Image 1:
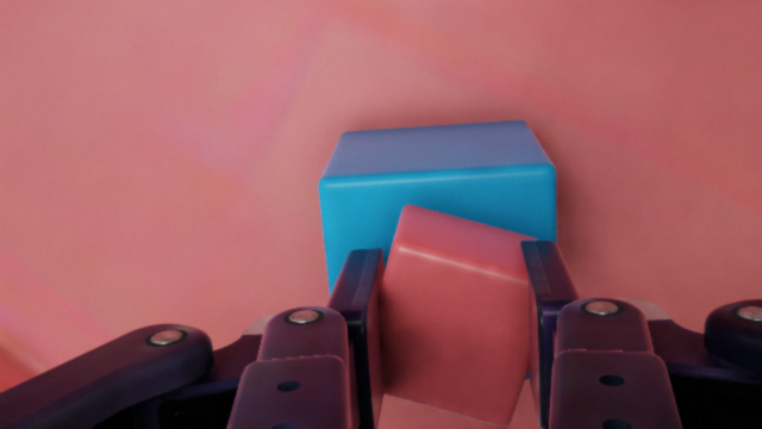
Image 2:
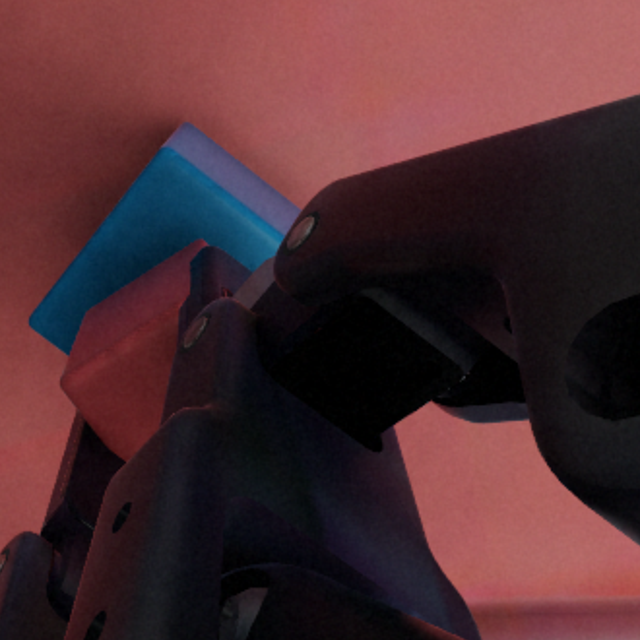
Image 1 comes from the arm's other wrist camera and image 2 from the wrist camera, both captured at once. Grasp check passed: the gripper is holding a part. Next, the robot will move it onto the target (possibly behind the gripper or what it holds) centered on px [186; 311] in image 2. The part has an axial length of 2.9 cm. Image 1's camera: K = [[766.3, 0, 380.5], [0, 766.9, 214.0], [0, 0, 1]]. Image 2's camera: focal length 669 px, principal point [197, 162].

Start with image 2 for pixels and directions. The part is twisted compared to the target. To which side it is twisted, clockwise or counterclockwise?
Clockwise
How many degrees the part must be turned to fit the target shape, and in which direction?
18° counterclockwise
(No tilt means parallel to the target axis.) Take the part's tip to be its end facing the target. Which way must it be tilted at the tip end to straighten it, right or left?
right
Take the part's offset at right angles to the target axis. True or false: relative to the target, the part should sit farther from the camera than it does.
False
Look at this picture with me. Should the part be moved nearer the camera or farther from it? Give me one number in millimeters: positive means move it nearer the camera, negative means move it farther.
+3 mm
